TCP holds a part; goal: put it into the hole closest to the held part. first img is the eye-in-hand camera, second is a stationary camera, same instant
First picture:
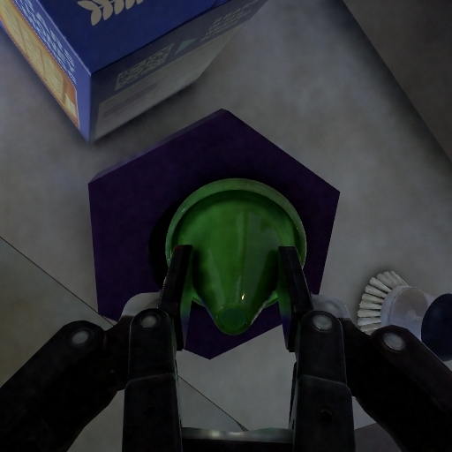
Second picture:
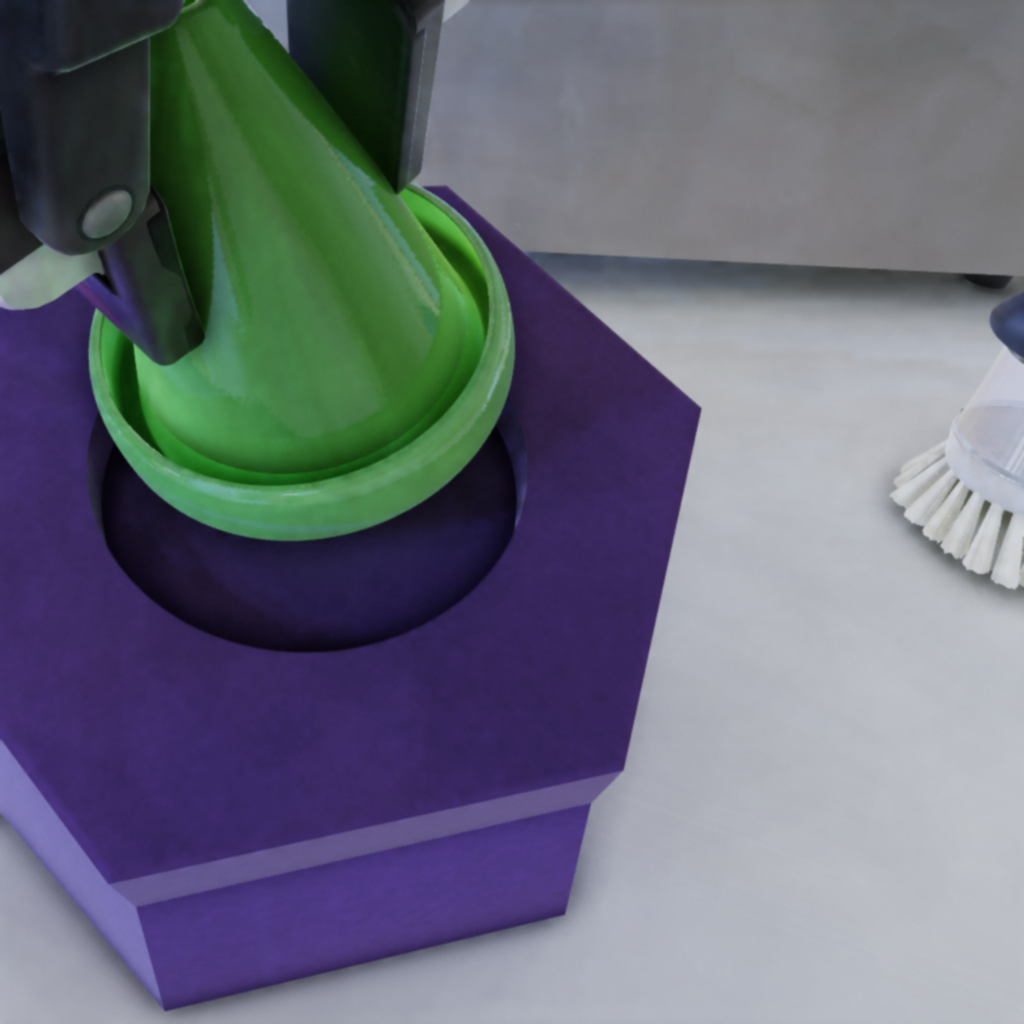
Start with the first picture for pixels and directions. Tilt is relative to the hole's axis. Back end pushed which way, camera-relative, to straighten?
Away from the camera.
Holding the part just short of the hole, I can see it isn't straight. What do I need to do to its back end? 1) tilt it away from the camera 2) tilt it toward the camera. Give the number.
1
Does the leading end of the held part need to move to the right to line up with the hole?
No
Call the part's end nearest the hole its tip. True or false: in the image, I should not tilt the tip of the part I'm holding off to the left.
False
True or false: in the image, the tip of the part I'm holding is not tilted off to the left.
True
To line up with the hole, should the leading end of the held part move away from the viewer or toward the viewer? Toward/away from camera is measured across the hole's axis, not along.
Away
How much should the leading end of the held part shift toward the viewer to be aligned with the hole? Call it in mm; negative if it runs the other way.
-7
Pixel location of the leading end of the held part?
(235,245)
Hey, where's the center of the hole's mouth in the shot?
(217,254)
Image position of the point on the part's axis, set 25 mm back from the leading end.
(235,264)
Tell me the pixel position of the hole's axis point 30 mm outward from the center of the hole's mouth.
(226,283)
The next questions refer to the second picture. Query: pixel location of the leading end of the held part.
(314,359)
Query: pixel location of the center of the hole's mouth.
(317,450)
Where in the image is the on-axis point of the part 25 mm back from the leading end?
(279,264)
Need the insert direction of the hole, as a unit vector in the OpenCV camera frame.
[-0.16, 0.50, 0.85]
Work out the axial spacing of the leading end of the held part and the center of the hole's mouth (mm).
9 mm
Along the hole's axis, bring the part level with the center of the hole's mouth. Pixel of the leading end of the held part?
(315,392)
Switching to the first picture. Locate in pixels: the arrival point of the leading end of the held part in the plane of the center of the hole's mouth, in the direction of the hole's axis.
(232,237)
